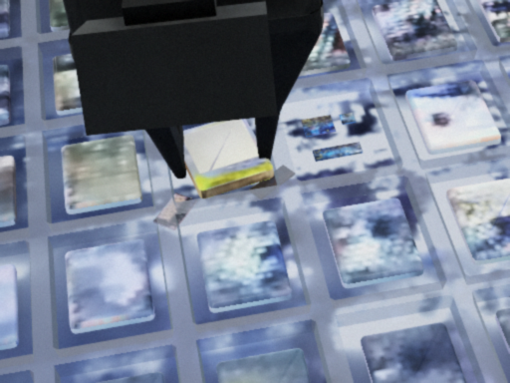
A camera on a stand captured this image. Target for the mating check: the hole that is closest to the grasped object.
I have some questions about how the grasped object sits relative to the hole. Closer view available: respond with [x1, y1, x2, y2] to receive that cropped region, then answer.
[120, 30, 390, 300]
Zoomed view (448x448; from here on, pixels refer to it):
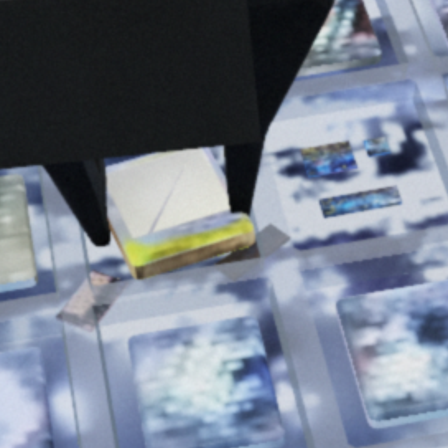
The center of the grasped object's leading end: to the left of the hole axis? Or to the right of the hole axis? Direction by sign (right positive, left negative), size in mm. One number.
2
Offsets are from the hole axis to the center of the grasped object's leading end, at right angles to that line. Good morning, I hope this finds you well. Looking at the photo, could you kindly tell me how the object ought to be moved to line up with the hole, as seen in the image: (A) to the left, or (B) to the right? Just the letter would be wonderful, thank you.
A
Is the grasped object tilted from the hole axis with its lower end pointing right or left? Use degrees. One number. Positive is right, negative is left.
1
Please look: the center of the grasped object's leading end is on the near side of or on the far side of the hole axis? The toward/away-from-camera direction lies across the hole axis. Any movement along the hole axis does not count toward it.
Near side
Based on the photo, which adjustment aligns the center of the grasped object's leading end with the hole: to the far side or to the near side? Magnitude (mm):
9 mm to the far side
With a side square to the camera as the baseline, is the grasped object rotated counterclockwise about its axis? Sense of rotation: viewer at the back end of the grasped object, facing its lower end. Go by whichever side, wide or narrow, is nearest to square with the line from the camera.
Yes
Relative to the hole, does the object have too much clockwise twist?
No.
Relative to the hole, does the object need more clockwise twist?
Yes.
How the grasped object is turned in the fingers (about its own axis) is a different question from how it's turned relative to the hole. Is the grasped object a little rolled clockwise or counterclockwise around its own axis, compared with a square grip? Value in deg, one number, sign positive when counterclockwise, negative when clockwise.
17
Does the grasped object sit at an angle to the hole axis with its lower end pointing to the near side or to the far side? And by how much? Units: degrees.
3° to the near side
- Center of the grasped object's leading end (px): (171, 217)
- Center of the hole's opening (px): (161, 194)
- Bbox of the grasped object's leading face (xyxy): [89, 154, 257, 284]
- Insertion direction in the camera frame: [0.07, 0.69, 0.72]
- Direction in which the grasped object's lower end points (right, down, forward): [0.09, 0.73, 0.68]
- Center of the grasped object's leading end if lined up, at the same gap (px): (160, 189)
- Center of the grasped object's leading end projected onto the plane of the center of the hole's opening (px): (172, 222)
